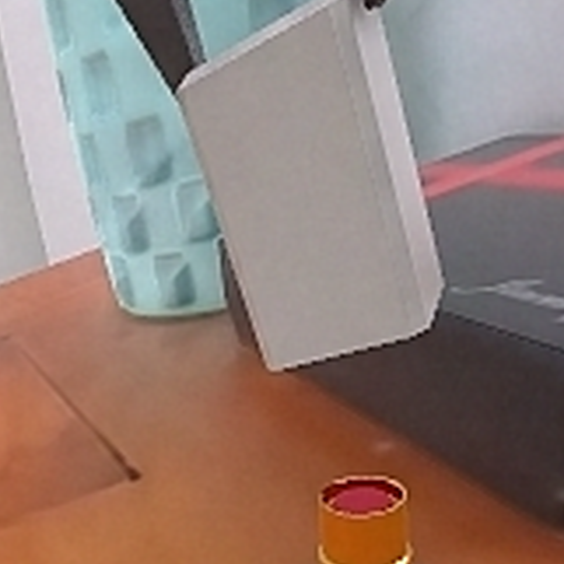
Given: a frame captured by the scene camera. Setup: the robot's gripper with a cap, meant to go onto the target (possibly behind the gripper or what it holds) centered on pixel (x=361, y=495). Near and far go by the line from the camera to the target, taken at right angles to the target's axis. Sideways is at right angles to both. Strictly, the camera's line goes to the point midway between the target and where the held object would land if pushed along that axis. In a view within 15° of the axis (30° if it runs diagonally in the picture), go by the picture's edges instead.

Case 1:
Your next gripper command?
Swing the cap's top 11° to the right and 3° toward the viewer, pivoting on its leading end. Then slide it straight on.
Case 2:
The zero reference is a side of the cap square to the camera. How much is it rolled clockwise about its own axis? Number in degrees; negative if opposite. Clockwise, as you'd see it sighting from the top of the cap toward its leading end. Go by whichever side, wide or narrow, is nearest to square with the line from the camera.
14
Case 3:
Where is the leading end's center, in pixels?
x=354, y=327
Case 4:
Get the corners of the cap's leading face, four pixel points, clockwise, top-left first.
x=297, y=322, x=445, y=279, x=427, y=332, x=264, y=373
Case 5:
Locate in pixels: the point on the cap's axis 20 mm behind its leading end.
x=318, y=200
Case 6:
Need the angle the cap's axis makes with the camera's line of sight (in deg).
72°
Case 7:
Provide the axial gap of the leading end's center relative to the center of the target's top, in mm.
31 mm
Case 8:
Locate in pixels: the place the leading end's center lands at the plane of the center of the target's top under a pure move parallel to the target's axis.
x=361, y=495
